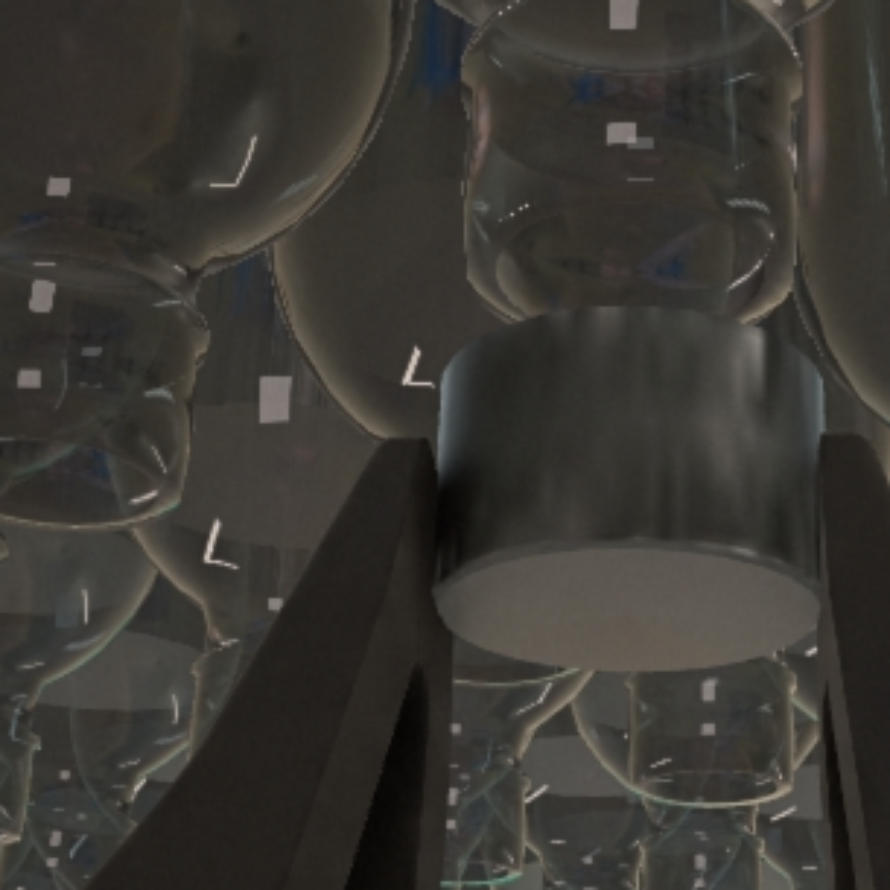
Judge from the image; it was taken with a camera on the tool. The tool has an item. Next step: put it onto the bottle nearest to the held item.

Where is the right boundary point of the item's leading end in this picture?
(823, 398)

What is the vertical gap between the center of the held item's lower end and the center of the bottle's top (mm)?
9.1 mm

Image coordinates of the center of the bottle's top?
(630, 275)

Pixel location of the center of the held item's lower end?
(632, 396)

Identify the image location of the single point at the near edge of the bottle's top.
(631, 184)

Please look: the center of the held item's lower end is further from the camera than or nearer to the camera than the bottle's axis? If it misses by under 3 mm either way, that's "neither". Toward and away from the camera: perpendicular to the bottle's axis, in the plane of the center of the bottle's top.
neither

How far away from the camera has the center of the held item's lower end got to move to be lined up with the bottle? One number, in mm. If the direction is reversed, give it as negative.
-1.8

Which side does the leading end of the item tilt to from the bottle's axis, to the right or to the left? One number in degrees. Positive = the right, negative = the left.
0.3

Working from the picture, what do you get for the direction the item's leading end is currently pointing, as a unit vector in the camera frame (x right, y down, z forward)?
[0.00, -0.93, 0.37]

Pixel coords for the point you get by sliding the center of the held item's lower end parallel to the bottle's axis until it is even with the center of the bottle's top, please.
(633, 287)

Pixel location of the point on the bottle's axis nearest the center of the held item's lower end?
(630, 385)

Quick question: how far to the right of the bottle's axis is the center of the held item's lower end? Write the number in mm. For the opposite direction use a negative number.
0.2

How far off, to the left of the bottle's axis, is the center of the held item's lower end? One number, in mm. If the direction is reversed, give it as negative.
-0.2

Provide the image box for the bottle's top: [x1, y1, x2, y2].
[466, 185, 794, 352]

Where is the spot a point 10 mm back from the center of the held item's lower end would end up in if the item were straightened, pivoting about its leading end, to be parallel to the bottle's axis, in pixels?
(631, 522)
